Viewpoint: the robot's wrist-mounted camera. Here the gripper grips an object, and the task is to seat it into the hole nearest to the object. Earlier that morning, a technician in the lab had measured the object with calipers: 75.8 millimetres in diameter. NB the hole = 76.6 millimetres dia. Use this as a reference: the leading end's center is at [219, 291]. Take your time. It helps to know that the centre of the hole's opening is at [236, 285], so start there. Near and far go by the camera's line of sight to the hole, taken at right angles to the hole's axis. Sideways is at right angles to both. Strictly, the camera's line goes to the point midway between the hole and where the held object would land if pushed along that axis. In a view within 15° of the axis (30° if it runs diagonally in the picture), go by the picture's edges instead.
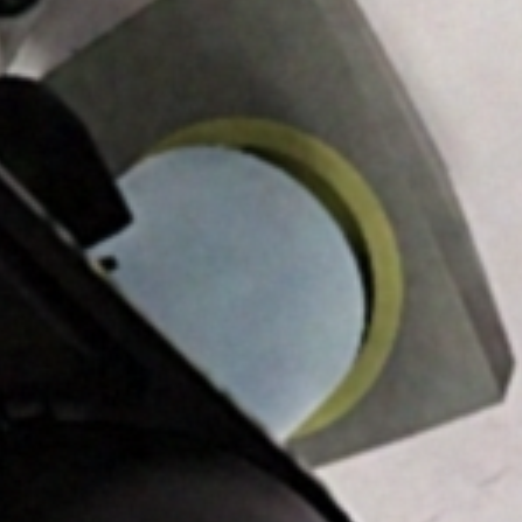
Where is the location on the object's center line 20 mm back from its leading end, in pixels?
[179, 326]
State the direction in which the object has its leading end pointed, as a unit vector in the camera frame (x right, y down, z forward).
[0.54, -0.32, 0.78]
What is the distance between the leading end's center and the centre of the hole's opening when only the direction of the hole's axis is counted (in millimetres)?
17.8 mm
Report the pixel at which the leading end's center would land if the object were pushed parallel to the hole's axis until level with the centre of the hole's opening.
[246, 279]
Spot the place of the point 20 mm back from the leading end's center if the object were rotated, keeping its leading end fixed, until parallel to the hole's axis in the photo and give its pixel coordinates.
[183, 307]
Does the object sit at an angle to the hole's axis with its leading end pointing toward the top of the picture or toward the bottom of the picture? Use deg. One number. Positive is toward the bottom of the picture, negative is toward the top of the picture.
-11
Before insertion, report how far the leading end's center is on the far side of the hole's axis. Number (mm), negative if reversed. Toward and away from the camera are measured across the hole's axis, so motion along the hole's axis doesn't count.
-3.6
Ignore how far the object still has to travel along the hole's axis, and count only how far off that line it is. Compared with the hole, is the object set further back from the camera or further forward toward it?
Further forward
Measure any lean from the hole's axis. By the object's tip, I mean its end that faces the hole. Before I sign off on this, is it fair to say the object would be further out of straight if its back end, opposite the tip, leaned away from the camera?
Yes
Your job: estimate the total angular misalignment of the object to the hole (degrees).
14°
